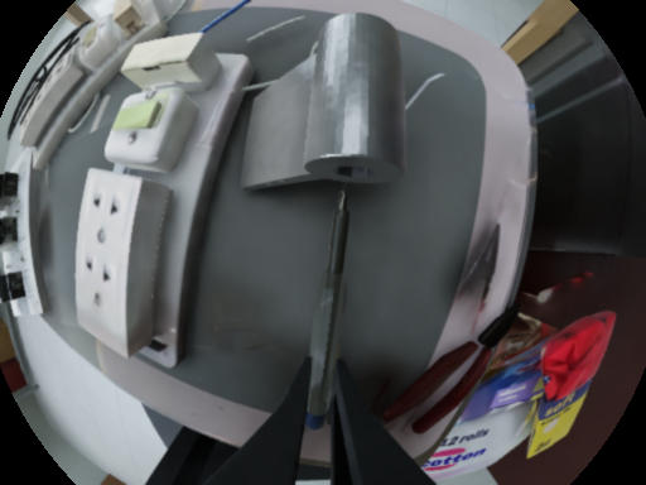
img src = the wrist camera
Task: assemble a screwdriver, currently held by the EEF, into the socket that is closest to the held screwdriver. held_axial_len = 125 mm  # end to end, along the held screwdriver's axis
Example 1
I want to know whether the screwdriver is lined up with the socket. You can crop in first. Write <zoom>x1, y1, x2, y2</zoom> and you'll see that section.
<zoom>260, 130, 450, 320</zoom>
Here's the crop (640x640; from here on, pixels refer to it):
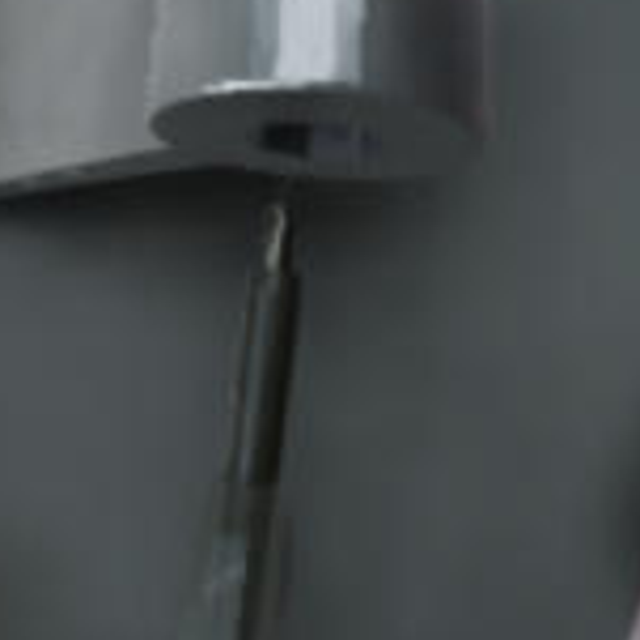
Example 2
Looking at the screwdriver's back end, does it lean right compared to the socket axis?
No
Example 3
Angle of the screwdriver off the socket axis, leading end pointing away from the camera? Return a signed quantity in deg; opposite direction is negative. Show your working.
If it were straight, the screwdriver would be seen about 79° from end-on
It's seen about 90° from end-on
Its back end leans 90 - 79 = 11° away from the camera, so its leading end points towards the camera
=> -11
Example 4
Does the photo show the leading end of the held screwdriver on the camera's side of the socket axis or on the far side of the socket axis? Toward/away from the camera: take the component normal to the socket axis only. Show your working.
Leading end at (284, 189), socket at (317, 141)
Gap along the axis ≈ 3.7 mm
Pushed straight in, it lands at (287, 153)
Its miss has a component of 13.7 px away from the camera
Scale that way ≈ 2.52 px/mm
Offset = 13.7 / 2.52 = 5.4 mm
=> Far side
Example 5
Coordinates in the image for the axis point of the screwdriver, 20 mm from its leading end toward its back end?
(263, 385)
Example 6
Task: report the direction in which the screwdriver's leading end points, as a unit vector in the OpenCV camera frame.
[0.10, -0.97, -0.24]
